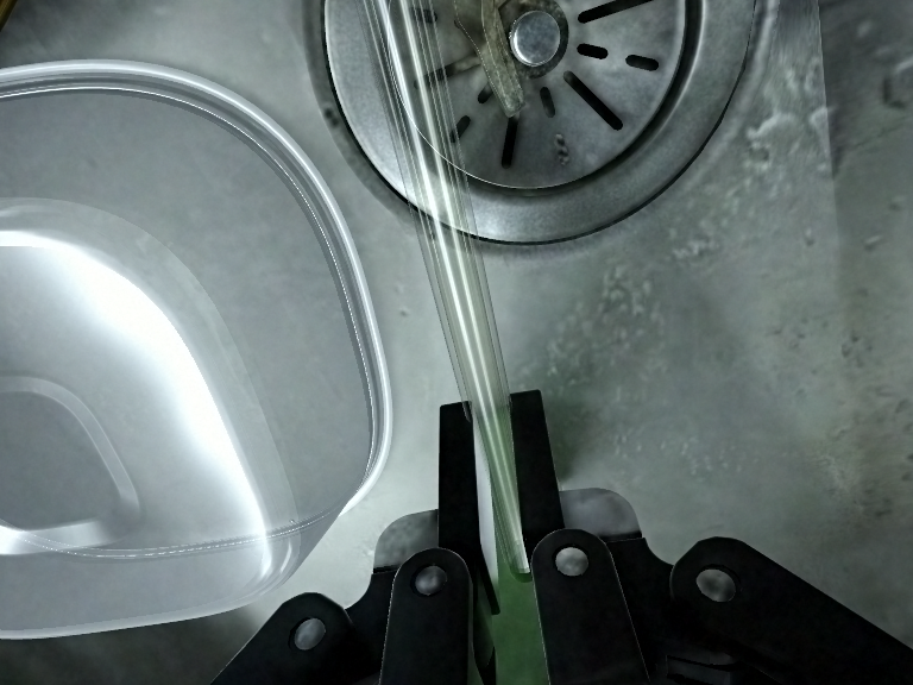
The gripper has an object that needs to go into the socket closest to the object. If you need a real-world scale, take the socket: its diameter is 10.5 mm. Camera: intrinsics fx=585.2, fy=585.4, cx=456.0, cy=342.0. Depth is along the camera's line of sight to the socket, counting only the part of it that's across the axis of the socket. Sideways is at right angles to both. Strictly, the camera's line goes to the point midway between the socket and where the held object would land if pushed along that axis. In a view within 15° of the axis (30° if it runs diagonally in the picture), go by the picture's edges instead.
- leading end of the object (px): (523, 556)
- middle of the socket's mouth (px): (528, 564)
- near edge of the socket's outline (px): (537, 578)
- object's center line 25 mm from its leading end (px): (508, 493)
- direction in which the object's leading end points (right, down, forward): [0.20, 0.79, 0.58]
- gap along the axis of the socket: 2.8 mm
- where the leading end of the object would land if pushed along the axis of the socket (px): (527, 563)
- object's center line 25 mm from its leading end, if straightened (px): (481, 491)

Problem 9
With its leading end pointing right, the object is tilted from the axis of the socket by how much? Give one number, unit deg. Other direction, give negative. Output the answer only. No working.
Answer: -11

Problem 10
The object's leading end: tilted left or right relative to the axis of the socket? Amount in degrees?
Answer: 11° left

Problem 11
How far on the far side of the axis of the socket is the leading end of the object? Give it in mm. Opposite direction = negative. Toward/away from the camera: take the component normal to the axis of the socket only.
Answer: 0.6

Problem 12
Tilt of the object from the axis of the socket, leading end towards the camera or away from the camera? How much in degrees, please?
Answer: 11° away

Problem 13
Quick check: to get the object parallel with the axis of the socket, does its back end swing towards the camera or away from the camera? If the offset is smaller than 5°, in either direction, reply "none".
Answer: away
